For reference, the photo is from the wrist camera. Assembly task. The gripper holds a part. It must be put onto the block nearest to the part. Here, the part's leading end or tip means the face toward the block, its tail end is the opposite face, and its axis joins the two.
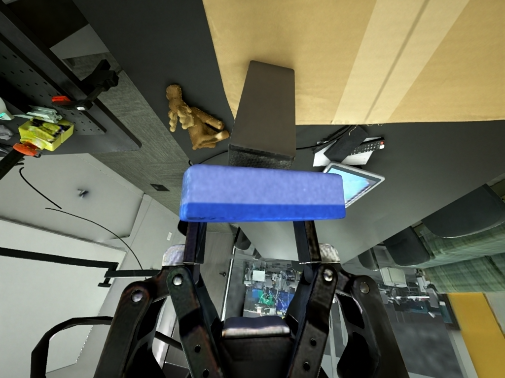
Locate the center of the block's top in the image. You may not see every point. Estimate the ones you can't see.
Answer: (259, 165)
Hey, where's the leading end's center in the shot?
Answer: (252, 192)
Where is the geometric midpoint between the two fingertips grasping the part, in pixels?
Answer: (251, 197)
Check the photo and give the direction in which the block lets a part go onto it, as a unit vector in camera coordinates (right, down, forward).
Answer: [0.12, -0.86, 0.50]
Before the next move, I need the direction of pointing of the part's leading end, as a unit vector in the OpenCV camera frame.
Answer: [0.00, -0.98, 0.21]
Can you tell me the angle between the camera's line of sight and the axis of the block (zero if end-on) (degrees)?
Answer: 52
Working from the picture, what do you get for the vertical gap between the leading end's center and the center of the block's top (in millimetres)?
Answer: 25
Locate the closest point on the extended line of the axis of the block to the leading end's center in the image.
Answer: (255, 192)
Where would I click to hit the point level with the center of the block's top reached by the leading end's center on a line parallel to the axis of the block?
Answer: (256, 165)
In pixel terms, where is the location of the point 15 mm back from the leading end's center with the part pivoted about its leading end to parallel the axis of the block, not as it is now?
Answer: (250, 212)
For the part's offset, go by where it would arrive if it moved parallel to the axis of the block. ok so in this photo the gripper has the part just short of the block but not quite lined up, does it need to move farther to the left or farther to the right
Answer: farther to the right
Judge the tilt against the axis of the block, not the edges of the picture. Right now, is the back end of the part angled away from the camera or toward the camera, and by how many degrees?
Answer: Away from the camera, 18 degrees
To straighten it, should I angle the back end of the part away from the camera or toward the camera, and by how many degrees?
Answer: Toward the camera, 18 degrees
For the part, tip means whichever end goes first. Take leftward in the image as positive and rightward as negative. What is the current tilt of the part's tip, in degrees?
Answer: 7°
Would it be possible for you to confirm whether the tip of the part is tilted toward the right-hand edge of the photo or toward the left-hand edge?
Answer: It is tilted toward the left-hand edge.
